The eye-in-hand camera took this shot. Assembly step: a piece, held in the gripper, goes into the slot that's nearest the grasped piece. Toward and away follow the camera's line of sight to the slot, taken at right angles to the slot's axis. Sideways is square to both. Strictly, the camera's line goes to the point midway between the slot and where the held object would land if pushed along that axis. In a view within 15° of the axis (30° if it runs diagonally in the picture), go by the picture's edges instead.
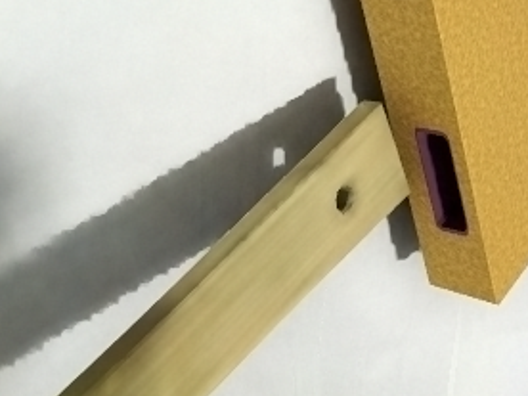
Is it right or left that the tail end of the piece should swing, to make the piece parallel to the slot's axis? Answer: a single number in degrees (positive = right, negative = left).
0
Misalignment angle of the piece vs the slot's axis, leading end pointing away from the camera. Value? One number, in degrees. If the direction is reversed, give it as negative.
-1
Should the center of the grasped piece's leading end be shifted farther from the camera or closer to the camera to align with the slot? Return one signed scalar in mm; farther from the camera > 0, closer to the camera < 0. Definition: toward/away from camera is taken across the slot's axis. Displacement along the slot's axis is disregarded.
2
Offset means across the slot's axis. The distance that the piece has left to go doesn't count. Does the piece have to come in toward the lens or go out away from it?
out
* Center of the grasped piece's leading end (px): (388, 145)
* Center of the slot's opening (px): (442, 182)
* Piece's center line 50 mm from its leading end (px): (247, 286)
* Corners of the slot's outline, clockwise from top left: (415, 130), (447, 137), (468, 233), (437, 225)
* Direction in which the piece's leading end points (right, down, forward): [0.62, -0.48, 0.62]
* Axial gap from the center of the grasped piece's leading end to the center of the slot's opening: 5 mm
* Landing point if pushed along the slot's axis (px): (400, 134)
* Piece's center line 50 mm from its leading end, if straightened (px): (250, 286)
